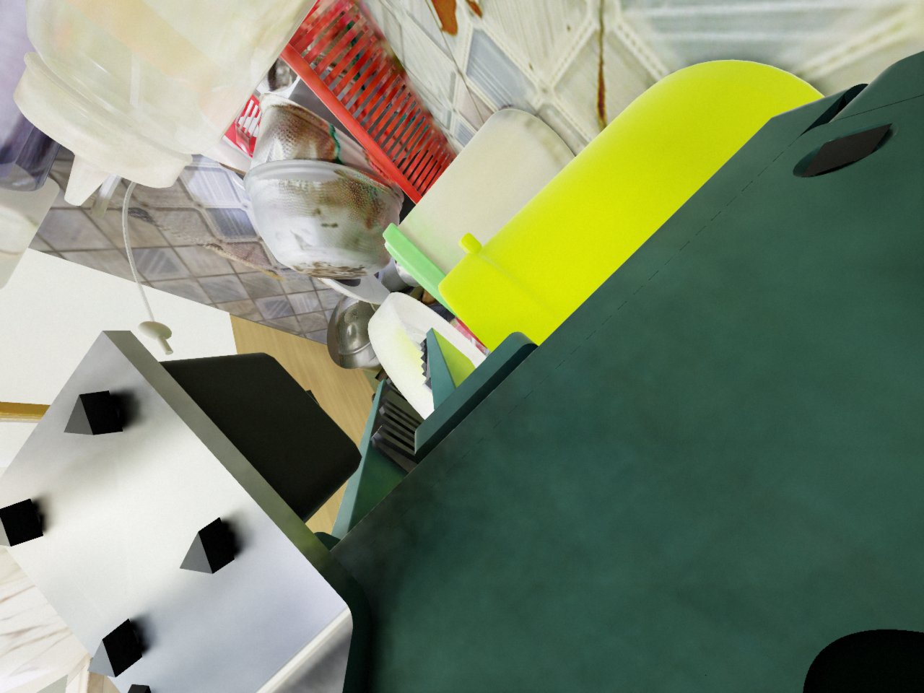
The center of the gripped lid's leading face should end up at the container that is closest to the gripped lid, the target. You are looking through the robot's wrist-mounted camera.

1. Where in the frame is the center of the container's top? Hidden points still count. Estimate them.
(516, 362)
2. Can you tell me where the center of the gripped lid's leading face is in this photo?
(475, 365)
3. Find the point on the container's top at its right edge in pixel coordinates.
(598, 441)
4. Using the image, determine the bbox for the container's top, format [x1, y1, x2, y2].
[437, 287, 603, 451]
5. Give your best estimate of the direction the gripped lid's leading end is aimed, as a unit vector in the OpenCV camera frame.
[0.69, -0.71, -0.17]
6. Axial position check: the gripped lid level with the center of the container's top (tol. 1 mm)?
No
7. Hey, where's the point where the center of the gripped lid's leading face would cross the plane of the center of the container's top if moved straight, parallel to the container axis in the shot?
(497, 342)
